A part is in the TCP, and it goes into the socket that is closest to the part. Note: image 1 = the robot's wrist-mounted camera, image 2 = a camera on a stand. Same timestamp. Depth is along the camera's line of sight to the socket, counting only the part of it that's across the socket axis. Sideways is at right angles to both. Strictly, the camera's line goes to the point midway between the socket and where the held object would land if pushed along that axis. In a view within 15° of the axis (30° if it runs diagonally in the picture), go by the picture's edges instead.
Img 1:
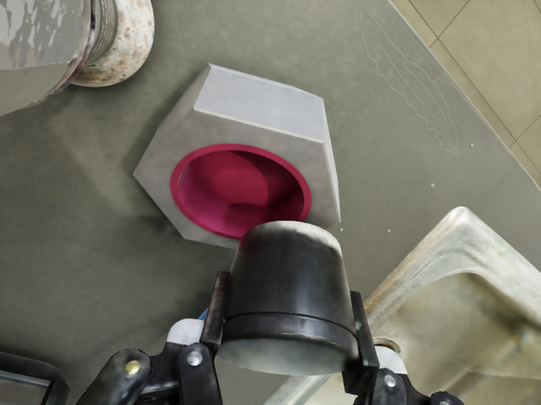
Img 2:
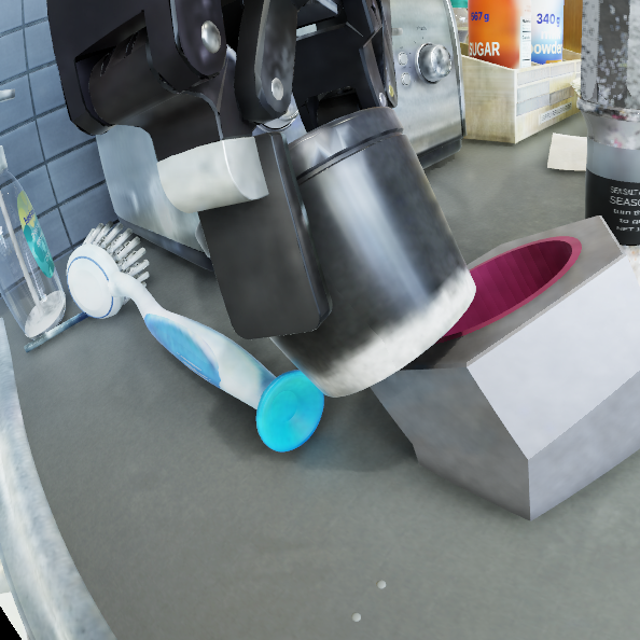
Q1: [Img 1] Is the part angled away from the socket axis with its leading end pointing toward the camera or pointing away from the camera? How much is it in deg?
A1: 3° toward
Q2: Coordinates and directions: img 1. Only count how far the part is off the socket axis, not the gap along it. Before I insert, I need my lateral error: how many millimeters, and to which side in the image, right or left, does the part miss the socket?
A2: 26.0 mm, right
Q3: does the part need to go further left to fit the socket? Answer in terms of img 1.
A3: yes
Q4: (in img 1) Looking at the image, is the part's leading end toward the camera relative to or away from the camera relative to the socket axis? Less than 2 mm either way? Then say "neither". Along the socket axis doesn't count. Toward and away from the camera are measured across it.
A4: Away
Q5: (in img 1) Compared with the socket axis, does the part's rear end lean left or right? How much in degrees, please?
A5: 0°
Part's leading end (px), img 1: (289, 248)
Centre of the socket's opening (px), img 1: (240, 200)
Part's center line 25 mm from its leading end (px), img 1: (286, 296)
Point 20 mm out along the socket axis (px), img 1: (233, 235)
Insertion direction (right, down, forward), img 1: [0.09, -0.74, 0.67]
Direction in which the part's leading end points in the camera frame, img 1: [0.10, -0.77, 0.63]
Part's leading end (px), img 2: (397, 336)
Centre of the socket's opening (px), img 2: (488, 285)
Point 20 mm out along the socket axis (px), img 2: (458, 229)
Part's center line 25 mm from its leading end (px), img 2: (345, 257)
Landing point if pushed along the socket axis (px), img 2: (409, 355)
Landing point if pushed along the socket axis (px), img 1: (290, 239)
